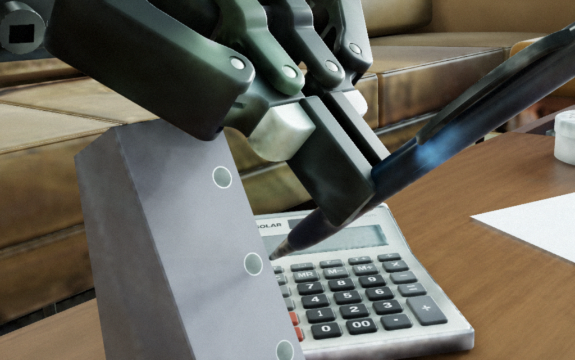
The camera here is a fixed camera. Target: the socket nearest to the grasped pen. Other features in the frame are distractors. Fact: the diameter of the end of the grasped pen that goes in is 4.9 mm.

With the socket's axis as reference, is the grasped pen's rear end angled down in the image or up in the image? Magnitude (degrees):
Up, 12 degrees

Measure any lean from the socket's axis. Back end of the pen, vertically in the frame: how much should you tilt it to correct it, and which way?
12°, down

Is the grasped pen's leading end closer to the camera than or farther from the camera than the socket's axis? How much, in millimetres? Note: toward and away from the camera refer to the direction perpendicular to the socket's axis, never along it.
Farther, 6.4 mm

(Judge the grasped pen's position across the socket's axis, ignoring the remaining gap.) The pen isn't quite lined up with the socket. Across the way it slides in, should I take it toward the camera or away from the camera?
toward

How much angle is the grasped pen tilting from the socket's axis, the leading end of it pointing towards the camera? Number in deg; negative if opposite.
-1

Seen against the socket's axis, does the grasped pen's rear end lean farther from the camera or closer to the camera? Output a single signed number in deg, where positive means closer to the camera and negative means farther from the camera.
1

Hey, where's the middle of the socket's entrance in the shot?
[253, 264]

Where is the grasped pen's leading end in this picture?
[270, 258]

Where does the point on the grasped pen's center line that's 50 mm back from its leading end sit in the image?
[353, 200]

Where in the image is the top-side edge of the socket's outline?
[250, 253]

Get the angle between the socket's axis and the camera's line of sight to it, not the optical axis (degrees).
38 degrees

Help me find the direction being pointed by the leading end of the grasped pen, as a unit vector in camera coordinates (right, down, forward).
[-0.55, 0.46, 0.70]

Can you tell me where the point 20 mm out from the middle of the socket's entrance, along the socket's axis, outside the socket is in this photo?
[287, 254]

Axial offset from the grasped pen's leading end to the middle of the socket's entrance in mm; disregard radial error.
2.5 mm

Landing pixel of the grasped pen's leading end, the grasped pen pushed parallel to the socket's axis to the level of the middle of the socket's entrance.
[266, 260]

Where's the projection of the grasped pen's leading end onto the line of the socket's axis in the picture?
[257, 262]

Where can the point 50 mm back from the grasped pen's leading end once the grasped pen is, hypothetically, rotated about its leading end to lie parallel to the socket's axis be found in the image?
[366, 232]
